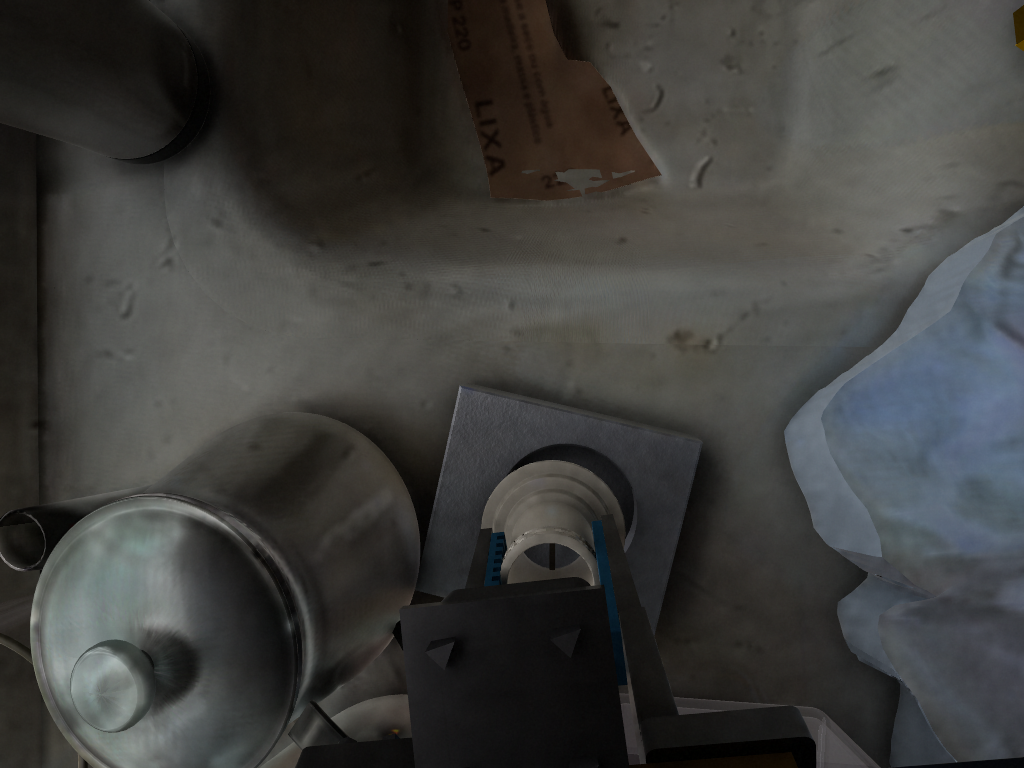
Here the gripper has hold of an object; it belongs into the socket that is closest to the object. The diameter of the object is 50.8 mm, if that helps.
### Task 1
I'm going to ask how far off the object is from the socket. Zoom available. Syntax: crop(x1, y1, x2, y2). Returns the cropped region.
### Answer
crop(410, 390, 680, 660)
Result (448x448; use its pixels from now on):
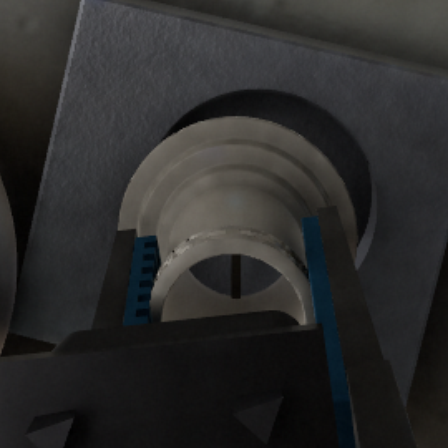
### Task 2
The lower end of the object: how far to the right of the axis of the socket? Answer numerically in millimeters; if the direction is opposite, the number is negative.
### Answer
-4.8
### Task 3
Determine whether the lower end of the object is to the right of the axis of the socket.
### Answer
No
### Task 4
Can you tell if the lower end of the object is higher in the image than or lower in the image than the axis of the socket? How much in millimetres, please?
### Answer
0.6 mm lower
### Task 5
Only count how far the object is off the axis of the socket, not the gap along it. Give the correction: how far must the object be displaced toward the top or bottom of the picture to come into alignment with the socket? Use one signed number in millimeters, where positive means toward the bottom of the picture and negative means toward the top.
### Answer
-0.6 mm
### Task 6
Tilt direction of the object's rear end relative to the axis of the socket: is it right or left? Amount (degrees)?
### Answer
0°
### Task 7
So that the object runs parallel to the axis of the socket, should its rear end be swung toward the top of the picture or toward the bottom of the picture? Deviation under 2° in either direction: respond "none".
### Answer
none
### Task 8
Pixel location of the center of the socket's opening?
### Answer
[258, 204]
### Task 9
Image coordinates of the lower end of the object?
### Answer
[236, 234]
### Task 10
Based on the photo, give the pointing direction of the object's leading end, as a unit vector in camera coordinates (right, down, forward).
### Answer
[0.08, -0.04, 1.00]
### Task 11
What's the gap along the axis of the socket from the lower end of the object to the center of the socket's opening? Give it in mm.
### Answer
Can't tell exactly from nearly end-on: probably 7 to 33 mm. A look from the side would settle it.
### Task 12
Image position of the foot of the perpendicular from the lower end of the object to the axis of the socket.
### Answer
[259, 231]
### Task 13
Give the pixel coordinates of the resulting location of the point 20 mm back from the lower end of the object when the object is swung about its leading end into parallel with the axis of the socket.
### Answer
[234, 264]
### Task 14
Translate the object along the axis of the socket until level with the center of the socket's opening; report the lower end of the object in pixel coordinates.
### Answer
[238, 207]
